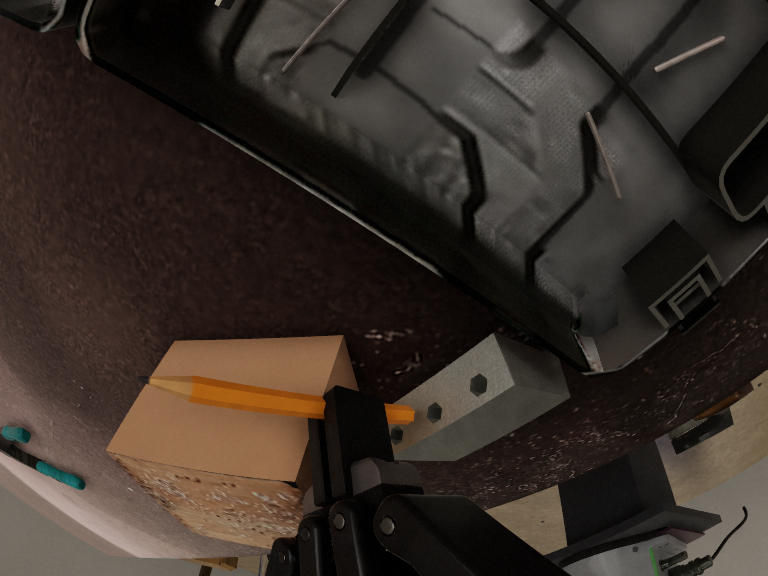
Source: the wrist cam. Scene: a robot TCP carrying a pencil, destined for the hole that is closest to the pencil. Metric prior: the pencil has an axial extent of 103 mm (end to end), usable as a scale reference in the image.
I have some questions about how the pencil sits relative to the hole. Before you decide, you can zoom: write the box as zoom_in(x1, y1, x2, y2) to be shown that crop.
zoom_in(360, 370, 460, 470)
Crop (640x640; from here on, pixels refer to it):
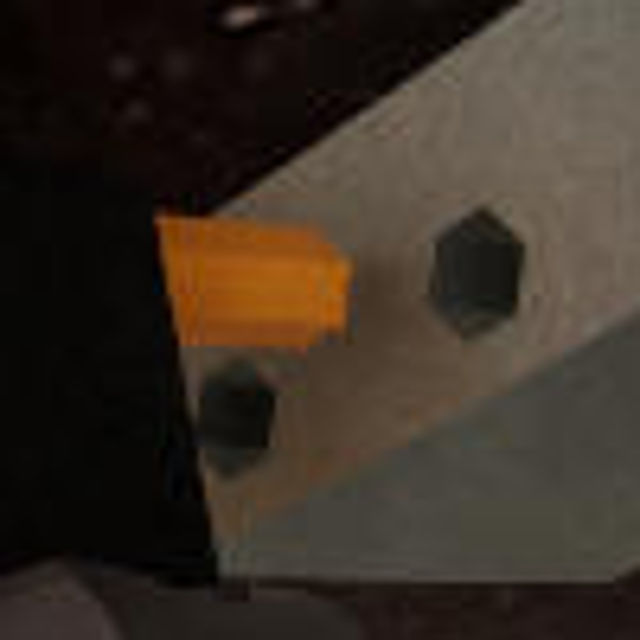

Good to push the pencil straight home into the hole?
Not yet. Tilt the pencil's tail end 2.7° toward the top of the picture and 3.7° away from the viewer, pivoting on its leading end. Move the pencil 2 mm toward the top of the picture and 8 mm toward the viewer. Then guide it straight in.

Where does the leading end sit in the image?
(308, 289)

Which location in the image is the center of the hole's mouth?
(476, 274)

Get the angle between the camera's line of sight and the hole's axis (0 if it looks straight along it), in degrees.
43.1

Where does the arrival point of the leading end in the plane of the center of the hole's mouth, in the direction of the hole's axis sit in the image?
(386, 299)

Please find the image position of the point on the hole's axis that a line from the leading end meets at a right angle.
(397, 264)
